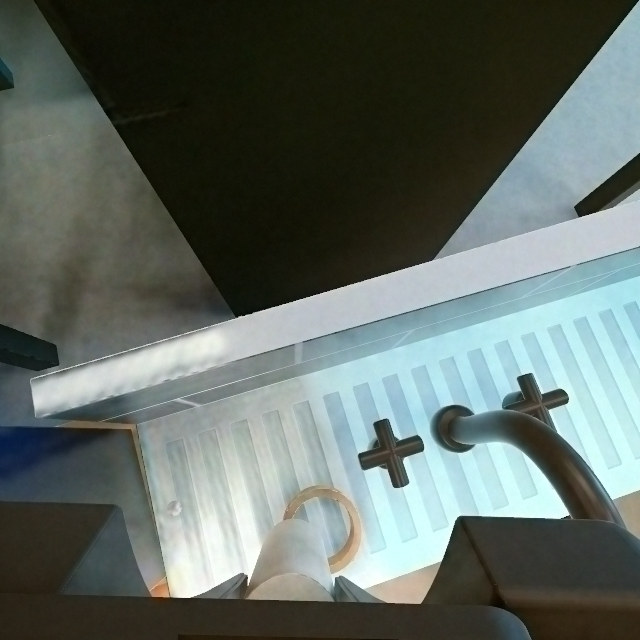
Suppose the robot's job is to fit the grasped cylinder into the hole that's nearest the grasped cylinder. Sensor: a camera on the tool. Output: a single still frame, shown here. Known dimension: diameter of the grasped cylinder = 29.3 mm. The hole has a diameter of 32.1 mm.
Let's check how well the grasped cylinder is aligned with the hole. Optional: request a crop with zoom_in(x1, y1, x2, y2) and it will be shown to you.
zoom_in(200, 440, 390, 630)
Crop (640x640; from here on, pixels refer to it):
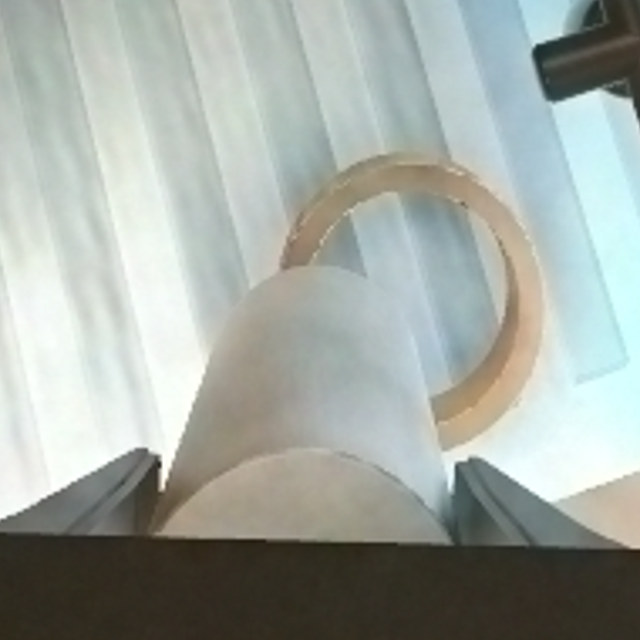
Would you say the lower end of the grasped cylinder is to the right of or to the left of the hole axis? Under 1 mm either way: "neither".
left
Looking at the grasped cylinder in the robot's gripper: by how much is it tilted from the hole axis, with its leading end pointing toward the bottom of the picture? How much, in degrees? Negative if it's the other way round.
1
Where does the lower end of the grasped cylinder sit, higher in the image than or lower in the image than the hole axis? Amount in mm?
6.1 mm lower
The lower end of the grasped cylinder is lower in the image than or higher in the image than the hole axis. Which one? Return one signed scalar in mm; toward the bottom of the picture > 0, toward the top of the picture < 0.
6.1
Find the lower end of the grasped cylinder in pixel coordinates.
(314, 379)
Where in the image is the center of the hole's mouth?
(411, 307)
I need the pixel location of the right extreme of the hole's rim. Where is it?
(520, 305)
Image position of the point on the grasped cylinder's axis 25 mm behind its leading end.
(311, 430)
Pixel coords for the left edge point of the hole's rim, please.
(301, 308)
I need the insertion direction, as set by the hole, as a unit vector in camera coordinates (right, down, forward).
[-0.06, 0.25, 0.97]
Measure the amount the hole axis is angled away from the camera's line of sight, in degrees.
12
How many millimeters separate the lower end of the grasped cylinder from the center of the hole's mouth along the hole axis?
Can't tell exactly when looking along the axis: about 4 to 30 mm. A look from the side would help.
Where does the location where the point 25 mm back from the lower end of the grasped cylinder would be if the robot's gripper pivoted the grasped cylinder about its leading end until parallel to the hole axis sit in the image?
(313, 432)
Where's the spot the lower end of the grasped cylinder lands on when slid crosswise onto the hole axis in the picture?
(417, 329)
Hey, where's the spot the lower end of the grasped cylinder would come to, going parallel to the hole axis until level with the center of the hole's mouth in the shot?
(314, 353)
